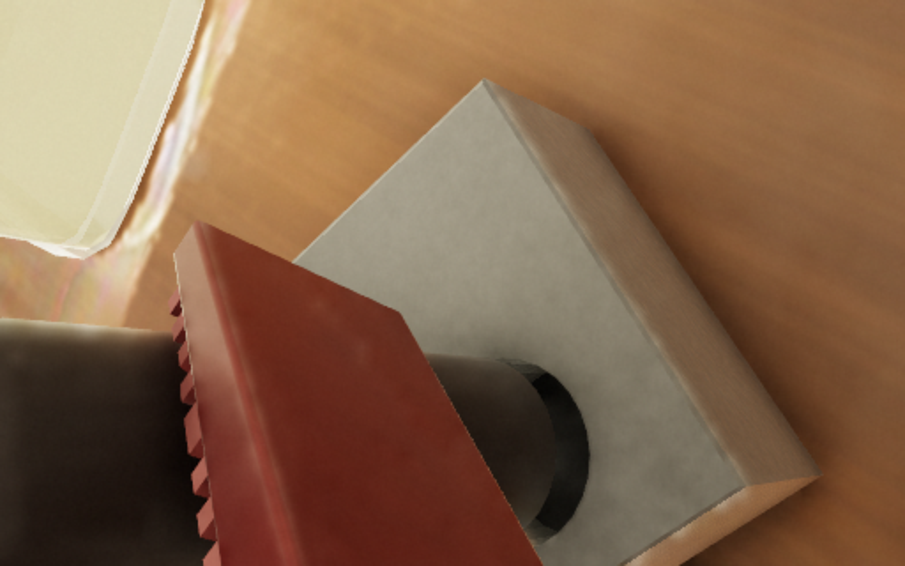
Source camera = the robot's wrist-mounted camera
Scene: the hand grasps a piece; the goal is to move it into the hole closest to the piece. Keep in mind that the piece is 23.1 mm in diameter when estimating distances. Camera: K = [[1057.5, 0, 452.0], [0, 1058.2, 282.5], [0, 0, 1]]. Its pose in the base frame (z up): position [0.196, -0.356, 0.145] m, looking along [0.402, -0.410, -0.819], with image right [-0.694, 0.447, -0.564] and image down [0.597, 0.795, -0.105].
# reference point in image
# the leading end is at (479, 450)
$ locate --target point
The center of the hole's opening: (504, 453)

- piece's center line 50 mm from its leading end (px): (170, 467)
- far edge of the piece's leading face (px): (404, 453)
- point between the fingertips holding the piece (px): (204, 423)
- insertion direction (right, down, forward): [0.56, 0.11, 0.82]
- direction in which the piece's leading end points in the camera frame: [0.55, 0.10, 0.83]
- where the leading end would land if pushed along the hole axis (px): (489, 449)

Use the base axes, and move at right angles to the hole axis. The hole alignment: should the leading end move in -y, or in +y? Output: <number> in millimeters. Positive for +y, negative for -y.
1.6

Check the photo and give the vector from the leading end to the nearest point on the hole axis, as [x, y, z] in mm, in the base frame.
[-1.6, 1.6, 0.0]

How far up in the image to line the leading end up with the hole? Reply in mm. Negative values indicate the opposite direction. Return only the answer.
-0.6

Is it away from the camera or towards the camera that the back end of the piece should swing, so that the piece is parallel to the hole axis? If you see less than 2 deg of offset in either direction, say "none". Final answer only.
none

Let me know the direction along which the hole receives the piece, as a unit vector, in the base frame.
[0.00, 0.00, -1.00]

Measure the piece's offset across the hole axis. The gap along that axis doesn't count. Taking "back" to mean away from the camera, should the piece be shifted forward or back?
forward

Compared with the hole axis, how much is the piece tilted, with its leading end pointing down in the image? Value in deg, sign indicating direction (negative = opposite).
0

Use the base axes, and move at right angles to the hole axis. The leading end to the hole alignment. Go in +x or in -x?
-x
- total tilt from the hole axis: 1 deg
